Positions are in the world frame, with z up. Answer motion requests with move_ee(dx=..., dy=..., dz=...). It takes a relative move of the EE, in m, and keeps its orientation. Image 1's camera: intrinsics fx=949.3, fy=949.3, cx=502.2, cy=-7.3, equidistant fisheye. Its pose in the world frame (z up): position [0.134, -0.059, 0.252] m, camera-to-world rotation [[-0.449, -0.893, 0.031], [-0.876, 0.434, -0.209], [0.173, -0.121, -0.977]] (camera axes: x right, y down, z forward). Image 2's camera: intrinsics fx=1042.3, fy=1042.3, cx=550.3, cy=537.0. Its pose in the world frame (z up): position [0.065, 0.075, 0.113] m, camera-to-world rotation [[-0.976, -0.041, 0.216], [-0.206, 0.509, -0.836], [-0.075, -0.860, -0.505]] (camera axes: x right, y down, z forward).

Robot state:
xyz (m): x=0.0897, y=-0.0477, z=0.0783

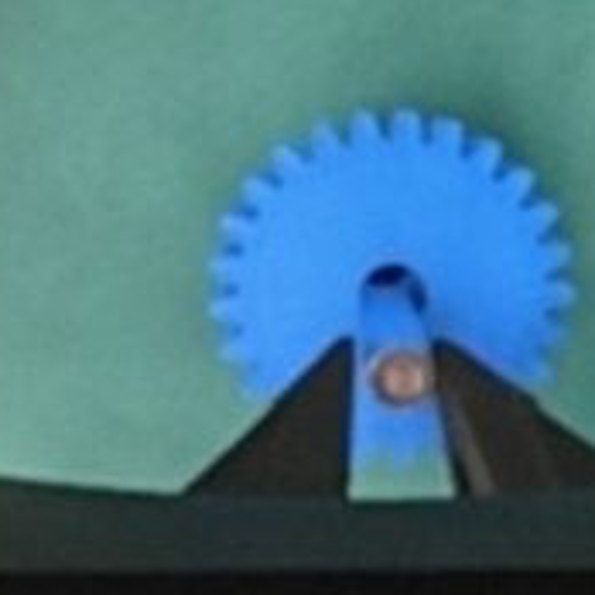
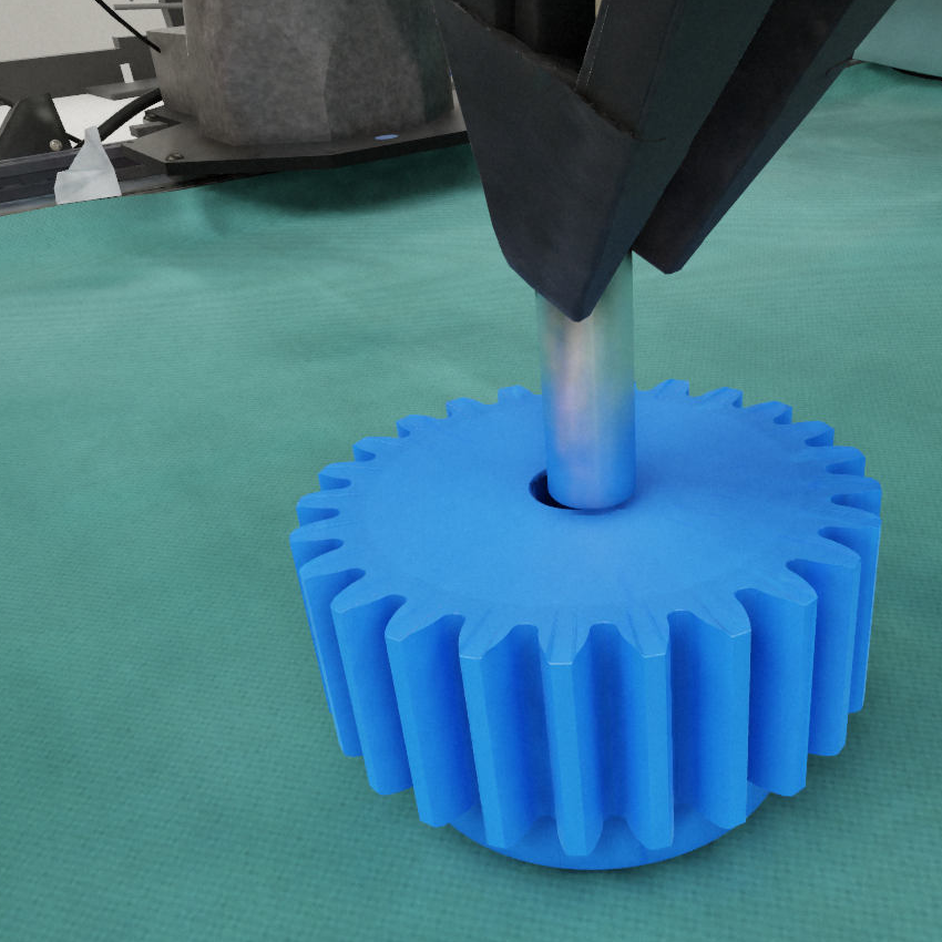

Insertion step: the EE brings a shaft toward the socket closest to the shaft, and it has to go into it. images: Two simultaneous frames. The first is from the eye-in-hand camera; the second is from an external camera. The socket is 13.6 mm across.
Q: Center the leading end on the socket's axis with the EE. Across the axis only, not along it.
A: move_ee(dx=0.0022, dy=-0.0033, dz=0.0000)

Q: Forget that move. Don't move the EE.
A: move_ee(dx=0.0000, dy=0.0000, dz=0.0000)
